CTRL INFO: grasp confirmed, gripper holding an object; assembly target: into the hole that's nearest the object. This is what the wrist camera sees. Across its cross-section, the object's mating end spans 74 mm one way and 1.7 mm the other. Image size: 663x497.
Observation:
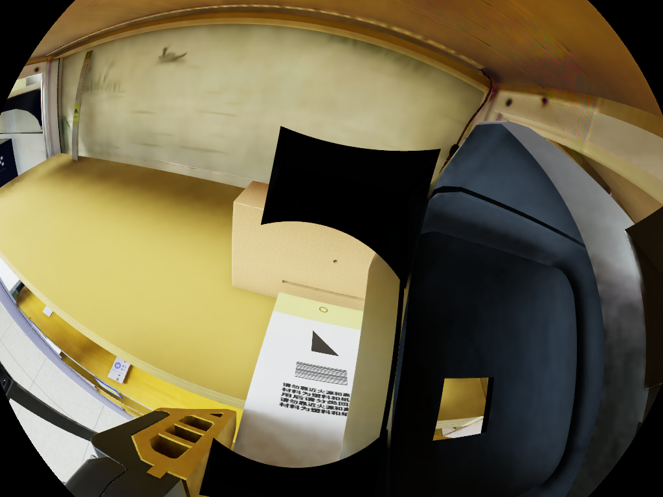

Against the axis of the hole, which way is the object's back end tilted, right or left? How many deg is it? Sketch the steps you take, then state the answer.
Leading end at (323, 303)
50 mm back along its center line: (321, 346)
If it were straight, that would be at (318, 356)
The difference has a component of 2.8 px right
At about 1.51 px/mm, that's 2.8 / 1.51 = 1.9 mm
Its back end leans asin(1.9 / 50) = 2° that way, so its leading end points left
=> 2 deg right
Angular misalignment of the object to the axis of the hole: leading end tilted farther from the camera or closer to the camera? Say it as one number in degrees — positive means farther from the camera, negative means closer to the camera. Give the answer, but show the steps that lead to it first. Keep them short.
If it were straight, the object would be seen about 49° from end-on
It's seen about 35° from end-on
Its back end leans 49 - 35 = 14° closer to the camera, so its leading end points farther from the camera
=> 14
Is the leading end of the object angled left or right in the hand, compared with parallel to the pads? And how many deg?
1 deg left
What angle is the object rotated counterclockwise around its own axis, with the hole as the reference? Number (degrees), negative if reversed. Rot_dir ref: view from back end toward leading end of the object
-1
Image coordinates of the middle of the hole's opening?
(324, 291)
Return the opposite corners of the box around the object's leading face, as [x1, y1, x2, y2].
[282, 292, 363, 312]
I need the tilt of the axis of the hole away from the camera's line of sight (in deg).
46
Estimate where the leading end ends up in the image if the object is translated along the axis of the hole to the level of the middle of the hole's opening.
(324, 289)
